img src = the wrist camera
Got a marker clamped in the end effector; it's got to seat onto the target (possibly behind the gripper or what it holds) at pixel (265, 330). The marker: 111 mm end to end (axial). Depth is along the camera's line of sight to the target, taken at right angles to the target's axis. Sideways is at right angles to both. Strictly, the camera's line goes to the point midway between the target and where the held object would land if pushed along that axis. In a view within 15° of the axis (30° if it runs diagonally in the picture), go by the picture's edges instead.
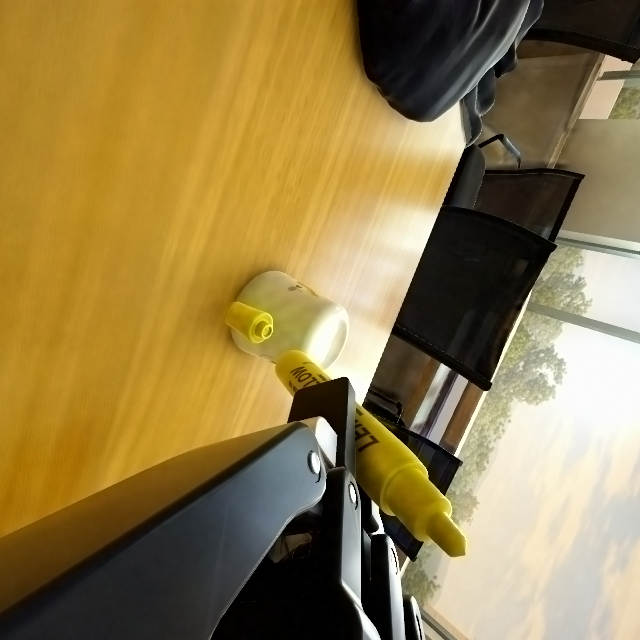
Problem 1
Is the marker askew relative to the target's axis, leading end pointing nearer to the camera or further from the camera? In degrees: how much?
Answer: 29.8° further
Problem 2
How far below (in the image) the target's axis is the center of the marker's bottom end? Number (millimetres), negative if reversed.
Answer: +9.4
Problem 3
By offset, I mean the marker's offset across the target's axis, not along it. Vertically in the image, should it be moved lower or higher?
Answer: Higher
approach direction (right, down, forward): [-0.77, -0.35, 0.53]
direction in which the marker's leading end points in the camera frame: [-0.40, -0.22, 0.89]
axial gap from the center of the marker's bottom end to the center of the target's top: 24.9 mm
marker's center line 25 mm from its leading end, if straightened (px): (329, 388)
